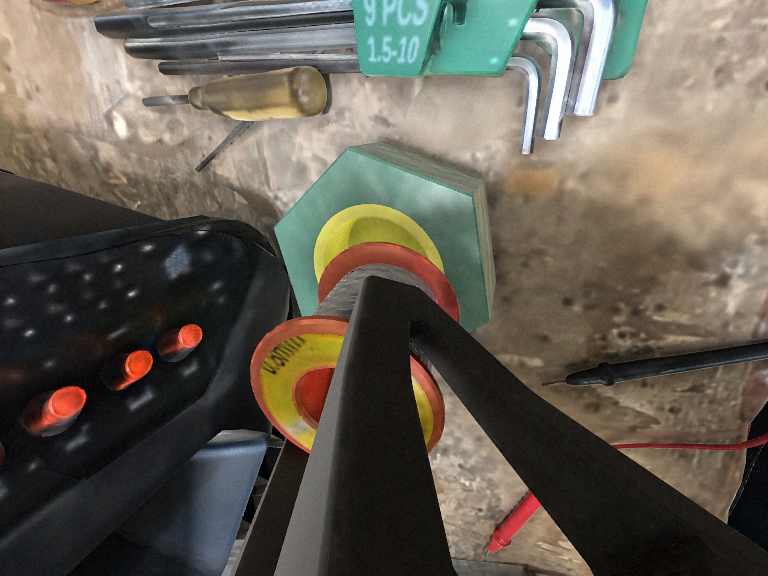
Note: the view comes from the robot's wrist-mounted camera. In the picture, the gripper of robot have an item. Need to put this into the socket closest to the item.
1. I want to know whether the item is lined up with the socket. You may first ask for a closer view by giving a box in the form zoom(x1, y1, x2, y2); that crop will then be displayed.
zoom(240, 130, 530, 420)
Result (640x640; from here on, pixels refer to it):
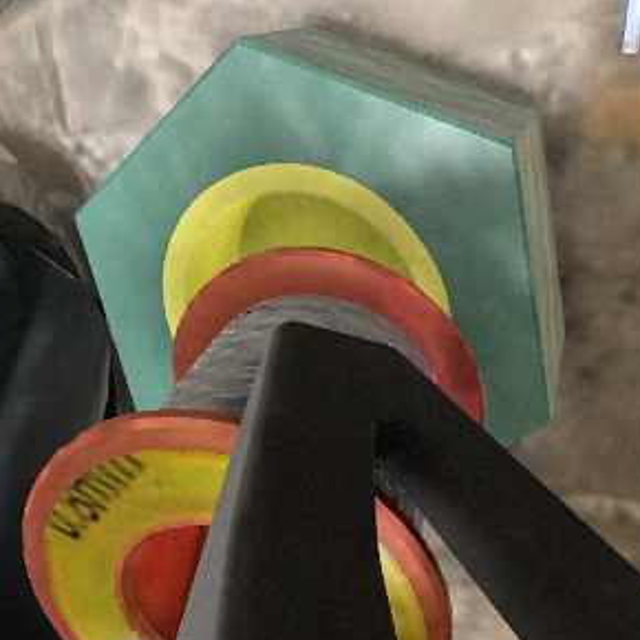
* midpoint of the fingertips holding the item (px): (247, 490)
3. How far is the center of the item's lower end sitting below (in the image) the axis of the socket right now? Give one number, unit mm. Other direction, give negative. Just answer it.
-2.6
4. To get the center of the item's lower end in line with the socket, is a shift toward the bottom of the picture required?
yes
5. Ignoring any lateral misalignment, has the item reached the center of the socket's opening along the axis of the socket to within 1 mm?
no
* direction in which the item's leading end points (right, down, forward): [0.25, -0.49, 0.83]
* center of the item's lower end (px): (325, 388)
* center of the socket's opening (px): (299, 314)
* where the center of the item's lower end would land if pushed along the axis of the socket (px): (380, 311)
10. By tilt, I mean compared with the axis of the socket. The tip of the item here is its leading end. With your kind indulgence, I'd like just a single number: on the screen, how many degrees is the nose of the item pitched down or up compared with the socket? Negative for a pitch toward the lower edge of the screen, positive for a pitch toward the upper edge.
+6°
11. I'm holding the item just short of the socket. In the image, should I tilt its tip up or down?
Down
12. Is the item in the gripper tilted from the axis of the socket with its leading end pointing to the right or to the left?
left
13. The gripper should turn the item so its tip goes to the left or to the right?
So the tip goes to the right.
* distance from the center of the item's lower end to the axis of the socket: 15.9 mm
